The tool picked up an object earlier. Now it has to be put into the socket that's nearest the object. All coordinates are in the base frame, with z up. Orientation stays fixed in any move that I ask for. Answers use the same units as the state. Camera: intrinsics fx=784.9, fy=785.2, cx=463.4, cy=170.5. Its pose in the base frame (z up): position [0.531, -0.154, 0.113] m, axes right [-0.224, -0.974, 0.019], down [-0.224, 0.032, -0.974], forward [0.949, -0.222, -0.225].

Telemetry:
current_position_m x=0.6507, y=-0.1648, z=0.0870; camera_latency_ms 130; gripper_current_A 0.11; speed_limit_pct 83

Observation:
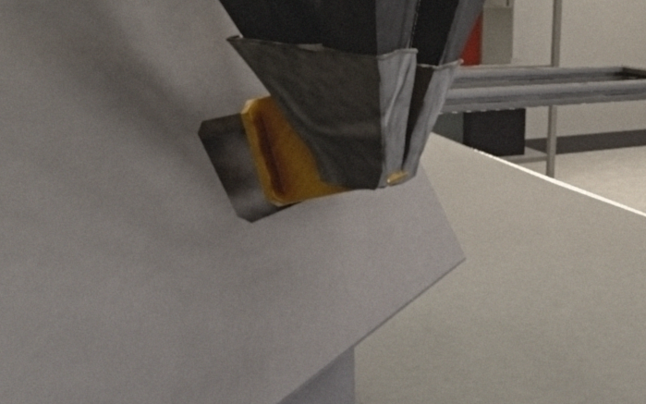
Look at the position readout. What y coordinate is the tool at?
-0.1648 m
